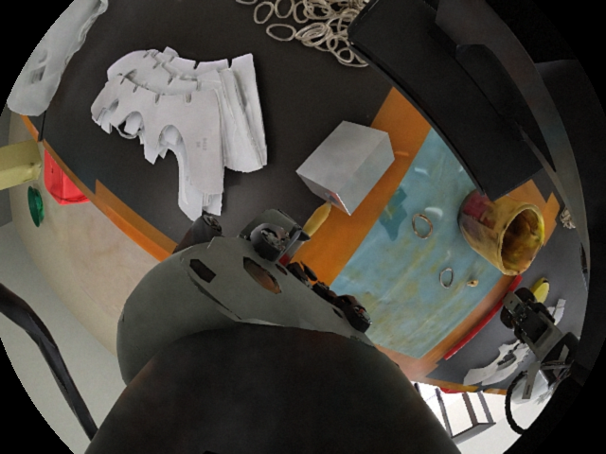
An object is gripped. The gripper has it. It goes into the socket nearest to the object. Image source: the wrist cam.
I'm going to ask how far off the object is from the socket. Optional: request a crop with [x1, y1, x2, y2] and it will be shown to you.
[260, 160, 360, 260]
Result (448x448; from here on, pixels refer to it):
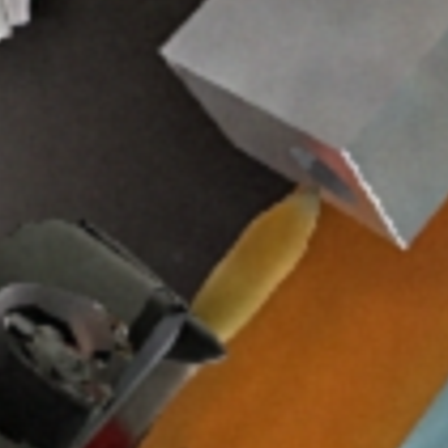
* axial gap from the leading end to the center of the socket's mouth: 0 mm

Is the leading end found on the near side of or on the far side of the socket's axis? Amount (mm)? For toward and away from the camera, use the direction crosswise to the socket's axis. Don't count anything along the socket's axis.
Hard to tell from this view: somewhere between 2 mm to the near side and 11 mm to the far side. I'd look again from closer, or from another side.
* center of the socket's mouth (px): (325, 176)
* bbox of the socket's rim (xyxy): [291, 147, 359, 205]
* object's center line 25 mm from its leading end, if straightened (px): (219, 304)

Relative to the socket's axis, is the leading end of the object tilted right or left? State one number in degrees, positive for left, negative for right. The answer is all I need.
0.9
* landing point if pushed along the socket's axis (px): (321, 185)
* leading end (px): (320, 186)
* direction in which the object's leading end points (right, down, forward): [0.63, -0.77, 0.10]
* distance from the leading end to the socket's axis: 7 mm
